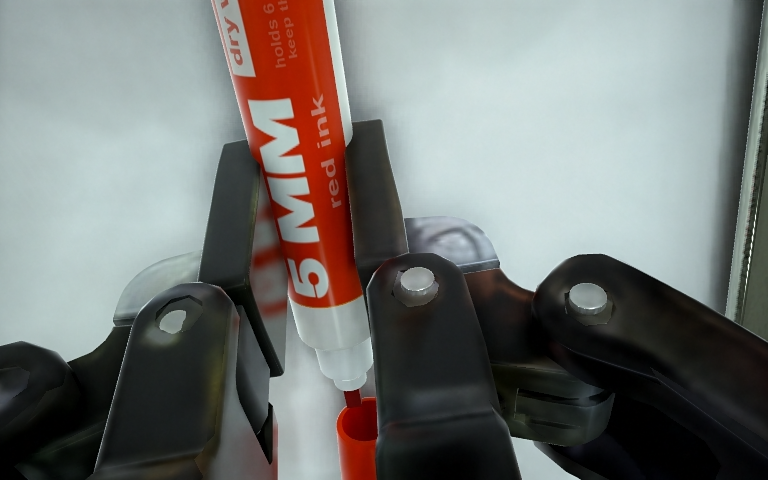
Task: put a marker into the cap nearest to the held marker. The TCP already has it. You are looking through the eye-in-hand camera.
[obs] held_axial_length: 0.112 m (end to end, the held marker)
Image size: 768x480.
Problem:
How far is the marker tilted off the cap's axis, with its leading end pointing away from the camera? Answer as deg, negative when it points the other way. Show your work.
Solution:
If it were straight, the marker would be seen about 45° from end-on
It's seen about 46° from end-on
Its tail end leans 46 - 45 = 1° farther from the camera, so its leading end points closer to the camera
So: -1
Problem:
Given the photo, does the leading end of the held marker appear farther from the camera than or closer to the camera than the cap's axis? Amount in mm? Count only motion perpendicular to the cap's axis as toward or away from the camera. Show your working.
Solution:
Leading end at (354, 402), cap at (368, 420)
Gap along the axis ≈ 9.9 mm
Pushed straight in, it lands at (360, 434)
Its miss has a component of 12.3 px closer to the camera
Scale that way ≈ 3.38 px/mm
Offset = 12.3 / 3.38 = 3.6 mm
So: closer, 3.6 mm
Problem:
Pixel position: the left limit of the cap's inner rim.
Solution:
(341, 425)
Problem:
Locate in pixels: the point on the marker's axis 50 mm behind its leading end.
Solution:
(311, 193)
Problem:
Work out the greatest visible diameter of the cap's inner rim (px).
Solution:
53 px
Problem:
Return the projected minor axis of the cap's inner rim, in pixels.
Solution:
39 px
